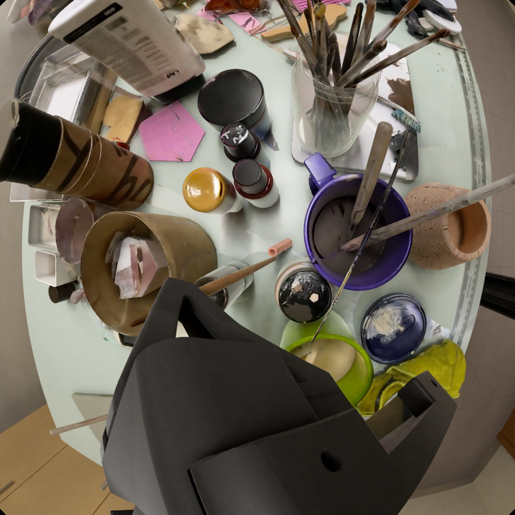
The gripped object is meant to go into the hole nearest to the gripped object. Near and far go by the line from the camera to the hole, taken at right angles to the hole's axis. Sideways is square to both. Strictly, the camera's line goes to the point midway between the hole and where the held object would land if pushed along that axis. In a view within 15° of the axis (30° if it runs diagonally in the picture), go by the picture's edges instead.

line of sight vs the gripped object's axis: 19.9°
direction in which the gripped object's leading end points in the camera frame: [0.38, -0.14, 0.92]
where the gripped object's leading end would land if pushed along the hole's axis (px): [275, 257]
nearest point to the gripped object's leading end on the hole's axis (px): [271, 252]

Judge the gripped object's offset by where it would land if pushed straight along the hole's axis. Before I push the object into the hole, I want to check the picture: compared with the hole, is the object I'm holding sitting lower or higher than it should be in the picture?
lower

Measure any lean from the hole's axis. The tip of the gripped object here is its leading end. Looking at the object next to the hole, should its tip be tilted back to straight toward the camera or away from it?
Its tip should be tilted back toward the camera.

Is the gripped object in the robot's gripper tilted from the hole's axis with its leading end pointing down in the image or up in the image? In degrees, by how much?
down, 2.8°

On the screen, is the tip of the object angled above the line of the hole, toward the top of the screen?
No
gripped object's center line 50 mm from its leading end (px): [254, 267]
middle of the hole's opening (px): [272, 251]
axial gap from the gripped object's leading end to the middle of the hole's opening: 1.4 mm
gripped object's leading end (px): [275, 258]
